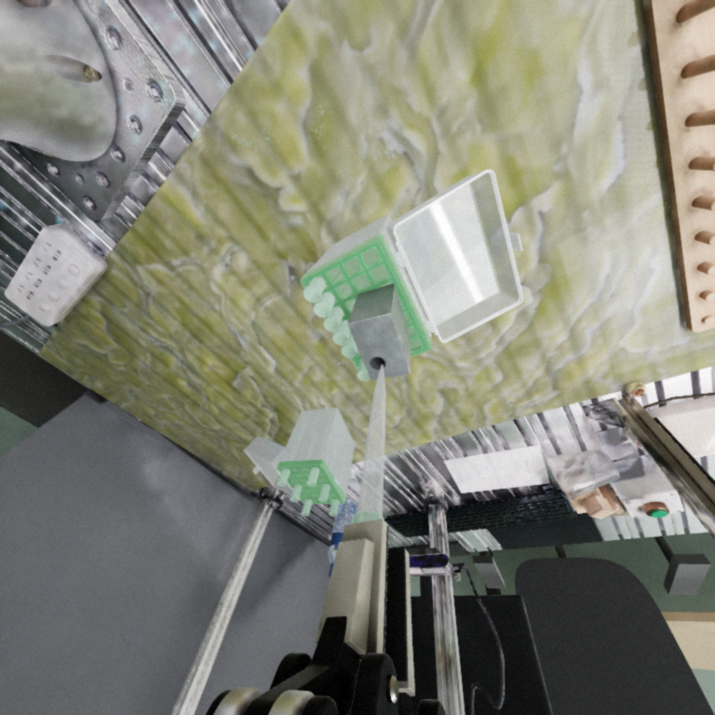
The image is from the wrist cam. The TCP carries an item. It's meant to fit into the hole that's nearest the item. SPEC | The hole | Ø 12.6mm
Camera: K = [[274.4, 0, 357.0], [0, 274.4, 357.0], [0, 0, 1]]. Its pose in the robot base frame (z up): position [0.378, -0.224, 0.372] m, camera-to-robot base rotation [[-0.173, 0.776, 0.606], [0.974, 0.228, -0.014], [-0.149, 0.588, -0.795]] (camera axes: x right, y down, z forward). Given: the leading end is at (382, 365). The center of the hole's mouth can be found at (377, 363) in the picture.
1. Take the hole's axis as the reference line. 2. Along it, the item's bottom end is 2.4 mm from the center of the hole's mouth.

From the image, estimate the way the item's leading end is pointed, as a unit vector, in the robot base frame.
[0.11, -0.01, -0.99]
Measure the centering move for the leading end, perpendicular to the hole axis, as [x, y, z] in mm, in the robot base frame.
[0.9, -3.9, 0.0]
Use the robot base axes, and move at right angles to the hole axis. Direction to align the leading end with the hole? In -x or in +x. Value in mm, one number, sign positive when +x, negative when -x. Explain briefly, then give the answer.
Move right ≈ -4.0 mm, along [-0.12, 0.99, 0.00]
Move away from the camera ≈ 0.4 mm, along [0.99, 0.12, 0.00]
x: -4.0 × -0.12 + 0.4 × 0.99 = 0.9 mm
So: 0.9
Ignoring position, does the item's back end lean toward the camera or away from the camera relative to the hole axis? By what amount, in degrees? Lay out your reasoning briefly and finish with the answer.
Leading end at (382, 365)
50 mm back along its center line: (379, 404)
If it were straight, that would be at (376, 410)
The difference has a component of 5.8 px toward the camera
At about 1.03 px/mm, that's 5.8 / 1.03 = 5.6 mm
Its back end leans asin(5.6 / 50) = 6° that way, so its leading end points away from the camera
So: Toward, 6°
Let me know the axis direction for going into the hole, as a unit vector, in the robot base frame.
[0.00, 0.00, -1.00]
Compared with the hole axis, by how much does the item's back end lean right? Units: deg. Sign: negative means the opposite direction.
1
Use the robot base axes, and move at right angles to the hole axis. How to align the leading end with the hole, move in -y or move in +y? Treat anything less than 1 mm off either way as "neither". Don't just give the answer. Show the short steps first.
Move right ≈ -4.0 mm, along [-0.12, 0.99, 0.00]
Move away from the camera ≈ 0.4 mm, along [0.99, 0.12, 0.00]
y: -4.0 × 0.99 + 0.4 × 0.12 = -3.9 mm
So: -y
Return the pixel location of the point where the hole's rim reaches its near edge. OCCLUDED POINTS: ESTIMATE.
(378, 357)
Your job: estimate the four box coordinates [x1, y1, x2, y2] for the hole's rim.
[370, 357, 385, 369]
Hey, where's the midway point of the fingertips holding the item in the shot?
(376, 543)
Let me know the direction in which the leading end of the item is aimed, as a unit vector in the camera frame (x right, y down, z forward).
[0.12, -0.50, 0.86]
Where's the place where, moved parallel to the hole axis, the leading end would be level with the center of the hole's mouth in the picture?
(382, 363)
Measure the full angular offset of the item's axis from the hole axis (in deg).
7°
